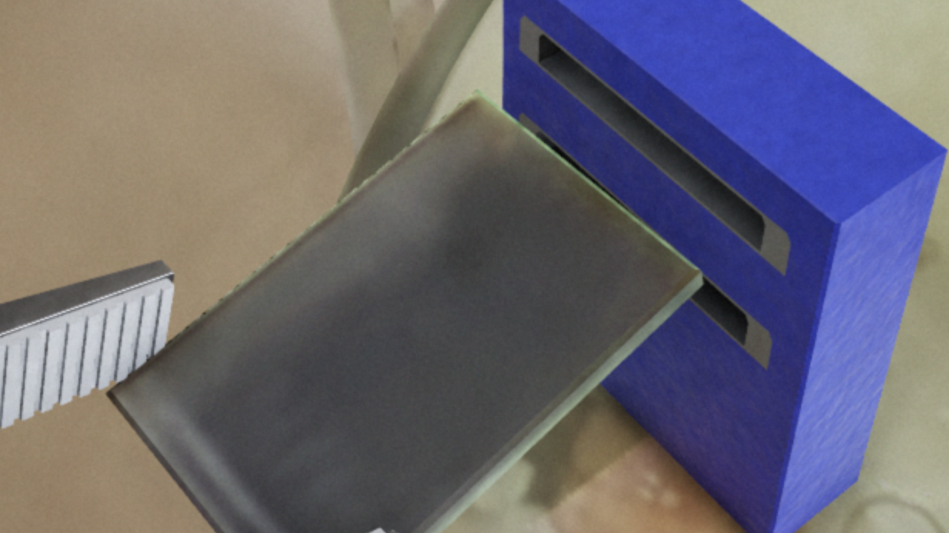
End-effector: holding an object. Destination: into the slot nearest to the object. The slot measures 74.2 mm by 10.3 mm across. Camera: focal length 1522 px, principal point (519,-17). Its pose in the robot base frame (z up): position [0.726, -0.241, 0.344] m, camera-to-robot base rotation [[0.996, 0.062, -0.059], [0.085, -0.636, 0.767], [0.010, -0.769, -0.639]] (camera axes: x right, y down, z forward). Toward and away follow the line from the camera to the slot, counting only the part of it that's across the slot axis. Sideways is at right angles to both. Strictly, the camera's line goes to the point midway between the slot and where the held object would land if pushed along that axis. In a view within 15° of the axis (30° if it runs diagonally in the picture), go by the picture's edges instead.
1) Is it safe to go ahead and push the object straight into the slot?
Not yet. Tilt the object's tail end 10° toward the top of the picture and 9° to the near side, pivoting on its leading end. Shift the object 1.7 mm toward the top of the picture and 1.7 mm to the near side. Then slide it straight in.
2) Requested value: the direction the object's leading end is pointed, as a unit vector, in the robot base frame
[0.67, 0.71, 0.23]
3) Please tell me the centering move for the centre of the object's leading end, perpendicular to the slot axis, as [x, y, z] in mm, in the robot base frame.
[-0.3, 0.3, 2.3]
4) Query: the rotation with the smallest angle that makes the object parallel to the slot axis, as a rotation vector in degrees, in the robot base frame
[-9, 10, -3]
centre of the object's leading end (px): (583,179)
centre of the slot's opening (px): (643,135)
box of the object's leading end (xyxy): [476, 85, 703, 284]
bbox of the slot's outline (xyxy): [538, 30, 766, 252]
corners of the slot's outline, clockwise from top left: (539,30), (766,219), (760,252), (538,62)
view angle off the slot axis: 60°
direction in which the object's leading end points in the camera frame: [0.73, -0.58, 0.36]
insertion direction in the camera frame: [0.78, -0.39, 0.48]
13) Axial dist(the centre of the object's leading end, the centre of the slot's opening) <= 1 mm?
no
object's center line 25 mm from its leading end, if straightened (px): (493,233)
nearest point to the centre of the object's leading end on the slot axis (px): (583,171)
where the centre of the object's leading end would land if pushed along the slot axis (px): (644,143)
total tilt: 13°
